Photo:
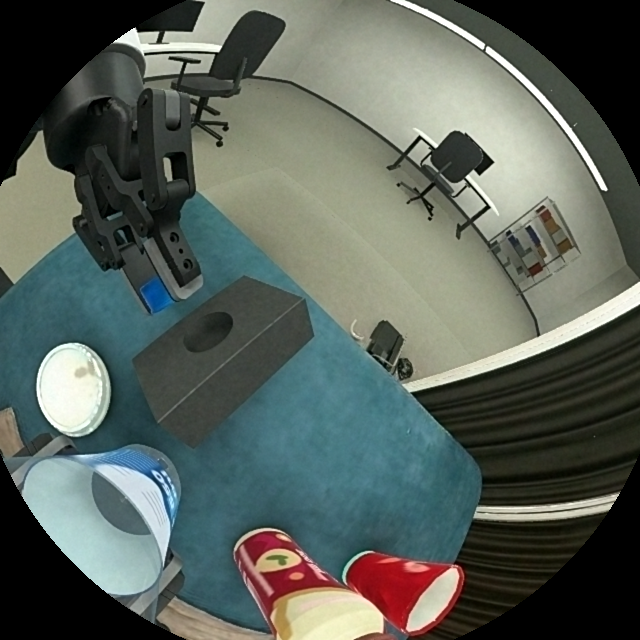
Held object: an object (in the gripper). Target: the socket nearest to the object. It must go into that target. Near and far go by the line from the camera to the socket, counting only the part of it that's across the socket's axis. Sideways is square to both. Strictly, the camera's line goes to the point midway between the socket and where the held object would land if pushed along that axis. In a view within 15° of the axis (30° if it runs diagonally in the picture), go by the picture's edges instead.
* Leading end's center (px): [173, 299]
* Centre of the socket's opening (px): [207, 330]
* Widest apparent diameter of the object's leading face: 52 px
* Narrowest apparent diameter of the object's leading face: 4 px
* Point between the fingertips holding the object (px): [168, 292]
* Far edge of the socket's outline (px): [199, 318]
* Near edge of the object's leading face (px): [173, 302]
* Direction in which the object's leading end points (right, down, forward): [0.38, 0.81, 0.44]
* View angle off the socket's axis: 57°
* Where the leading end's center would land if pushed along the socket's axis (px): [188, 324]

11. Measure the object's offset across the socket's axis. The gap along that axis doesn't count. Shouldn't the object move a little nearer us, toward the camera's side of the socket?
Yes

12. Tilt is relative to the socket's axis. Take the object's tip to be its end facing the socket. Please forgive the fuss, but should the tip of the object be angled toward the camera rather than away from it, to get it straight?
No
